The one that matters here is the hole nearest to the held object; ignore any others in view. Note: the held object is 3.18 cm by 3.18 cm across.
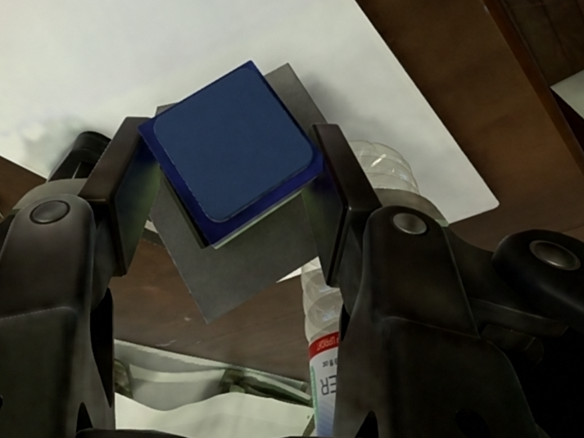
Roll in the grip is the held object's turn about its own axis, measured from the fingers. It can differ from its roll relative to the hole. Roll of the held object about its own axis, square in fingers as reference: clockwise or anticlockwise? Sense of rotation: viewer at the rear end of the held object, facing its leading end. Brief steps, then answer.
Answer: Across its leading end, its midline runs from x=189, y=207 to x=270, y=155
Square in the fingers, that would run from x=182, y=179 to x=278, y=182
So it's rolled about 35° anticlockwise
Final answer: anticlockwise
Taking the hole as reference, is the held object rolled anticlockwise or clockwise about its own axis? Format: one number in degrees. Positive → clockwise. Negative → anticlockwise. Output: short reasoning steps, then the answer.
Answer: Across its leading end, its midline runs from x=189, y=207 to x=270, y=155
Matched to the hole, that would run from x=187, y=205 to x=271, y=157
So it's rolled about 3° anticlockwise
Final answer: -3
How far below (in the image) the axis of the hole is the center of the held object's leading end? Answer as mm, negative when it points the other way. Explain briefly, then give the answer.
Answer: Leading end at x=230, y=180, hole at x=220, y=179
Gap along the axis ≈ 1.4 mm
Pushed straight in, it lands at x=230, y=181
Its miss has a component of 1.8 px toward the bottom of the picture
Scale that way ≈ 2.98 px/mm
Offset = 1.8 / 2.98 = 0.6 mm
Final answer: 0.6
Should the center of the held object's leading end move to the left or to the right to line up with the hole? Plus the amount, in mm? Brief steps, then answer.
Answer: Leading end at x=230, y=180, hole at x=220, y=179
Gap along the axis ≈ 1.4 mm
Pushed straight in, it lands at x=230, y=181
Its miss has a component of 9.8 px to the right
Scale that way ≈ 3.01 px/mm
Offset = 9.8 / 3.01 = 3.3 mm
Final answer: left, 3.3 mm
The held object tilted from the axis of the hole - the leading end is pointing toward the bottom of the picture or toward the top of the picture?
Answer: down
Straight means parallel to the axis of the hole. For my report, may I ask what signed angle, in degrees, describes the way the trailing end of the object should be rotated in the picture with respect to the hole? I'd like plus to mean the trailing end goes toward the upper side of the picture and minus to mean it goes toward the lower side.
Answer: -4°
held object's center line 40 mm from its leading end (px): x=232, y=143
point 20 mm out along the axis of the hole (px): x=219, y=169
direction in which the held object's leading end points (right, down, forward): [-0.01, 0.25, 0.97]
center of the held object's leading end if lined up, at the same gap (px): x=220, y=179
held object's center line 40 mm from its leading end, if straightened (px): x=232, y=154
